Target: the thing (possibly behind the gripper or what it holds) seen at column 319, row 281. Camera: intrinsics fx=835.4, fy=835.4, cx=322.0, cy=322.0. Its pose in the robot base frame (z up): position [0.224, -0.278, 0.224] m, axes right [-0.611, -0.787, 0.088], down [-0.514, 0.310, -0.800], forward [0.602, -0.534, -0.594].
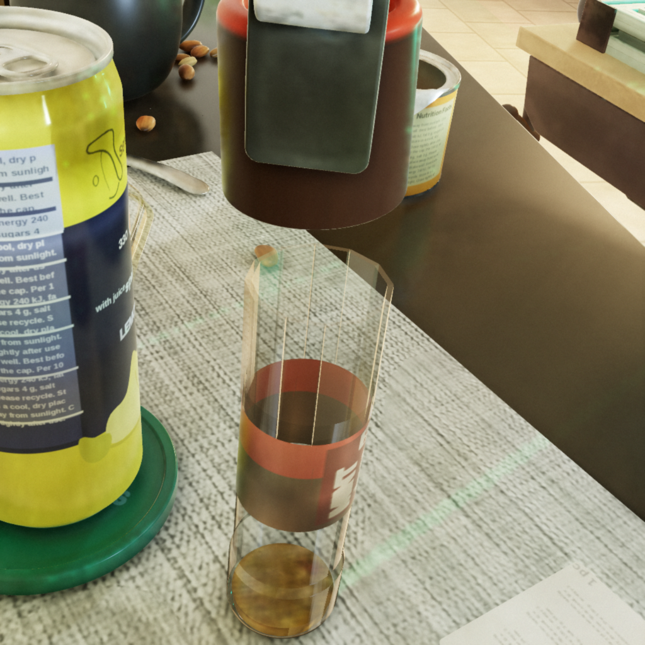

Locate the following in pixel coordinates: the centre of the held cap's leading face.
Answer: [314, 183]
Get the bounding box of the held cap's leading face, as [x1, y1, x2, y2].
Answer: [222, 144, 407, 230]
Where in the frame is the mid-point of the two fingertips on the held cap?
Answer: [321, 112]
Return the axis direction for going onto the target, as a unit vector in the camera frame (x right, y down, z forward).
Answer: [-0.09, 0.80, 0.59]
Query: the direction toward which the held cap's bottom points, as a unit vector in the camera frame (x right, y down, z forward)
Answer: [-0.01, 0.80, 0.60]
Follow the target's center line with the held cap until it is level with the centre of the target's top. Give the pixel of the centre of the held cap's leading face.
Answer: [306, 270]
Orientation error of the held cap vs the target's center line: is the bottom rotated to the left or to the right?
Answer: right
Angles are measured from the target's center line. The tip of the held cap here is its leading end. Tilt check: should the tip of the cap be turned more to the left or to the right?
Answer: left
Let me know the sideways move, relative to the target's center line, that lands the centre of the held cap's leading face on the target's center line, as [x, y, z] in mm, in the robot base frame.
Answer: [-5.3, 0.4, 0.0]
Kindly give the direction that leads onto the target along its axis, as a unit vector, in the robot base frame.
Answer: [0.00, 0.00, -1.00]
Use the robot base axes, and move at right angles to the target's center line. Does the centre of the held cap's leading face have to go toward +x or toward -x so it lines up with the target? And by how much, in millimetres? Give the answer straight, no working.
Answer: -x, 5.3 mm
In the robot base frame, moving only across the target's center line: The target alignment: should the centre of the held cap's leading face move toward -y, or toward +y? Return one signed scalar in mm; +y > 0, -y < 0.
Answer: +0.4
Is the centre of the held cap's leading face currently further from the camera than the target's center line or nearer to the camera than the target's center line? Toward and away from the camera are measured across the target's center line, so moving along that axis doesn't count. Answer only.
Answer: further
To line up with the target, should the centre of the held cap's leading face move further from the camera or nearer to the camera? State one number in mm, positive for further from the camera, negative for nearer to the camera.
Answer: -4.3
